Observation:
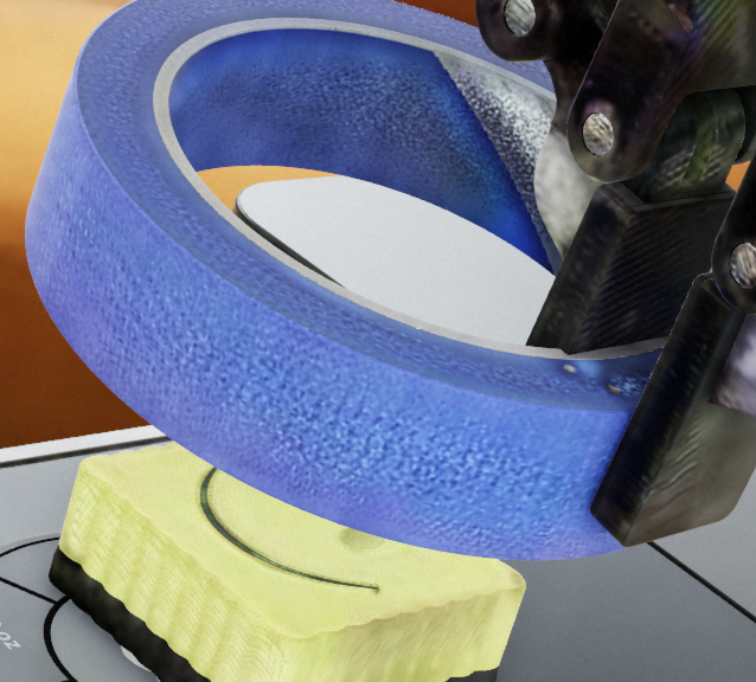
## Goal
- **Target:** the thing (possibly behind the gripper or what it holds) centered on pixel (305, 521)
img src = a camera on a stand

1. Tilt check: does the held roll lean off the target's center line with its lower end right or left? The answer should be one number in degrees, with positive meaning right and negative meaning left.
-5
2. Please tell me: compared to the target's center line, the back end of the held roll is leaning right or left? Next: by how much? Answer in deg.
5° right
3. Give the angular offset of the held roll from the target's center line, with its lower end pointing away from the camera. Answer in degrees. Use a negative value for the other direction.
7
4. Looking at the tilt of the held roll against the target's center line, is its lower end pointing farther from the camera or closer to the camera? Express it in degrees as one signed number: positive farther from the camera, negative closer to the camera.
7
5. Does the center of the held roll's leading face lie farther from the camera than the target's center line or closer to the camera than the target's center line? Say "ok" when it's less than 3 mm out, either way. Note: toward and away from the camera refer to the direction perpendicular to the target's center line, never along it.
closer
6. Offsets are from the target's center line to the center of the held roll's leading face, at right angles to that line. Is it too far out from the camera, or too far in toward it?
Too far in toward the camera, 5.1 mm.
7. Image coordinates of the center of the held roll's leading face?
(381, 320)
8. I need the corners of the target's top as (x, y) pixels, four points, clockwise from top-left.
(67, 456), (319, 414), (541, 585), (289, 646)
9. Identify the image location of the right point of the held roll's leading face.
(723, 452)
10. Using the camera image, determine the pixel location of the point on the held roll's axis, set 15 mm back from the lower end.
(418, 233)
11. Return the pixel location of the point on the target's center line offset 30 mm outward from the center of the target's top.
(360, 342)
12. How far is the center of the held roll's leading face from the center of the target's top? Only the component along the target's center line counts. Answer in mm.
36.4 mm
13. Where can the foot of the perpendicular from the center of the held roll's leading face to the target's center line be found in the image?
(372, 303)
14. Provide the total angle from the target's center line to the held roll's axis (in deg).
8
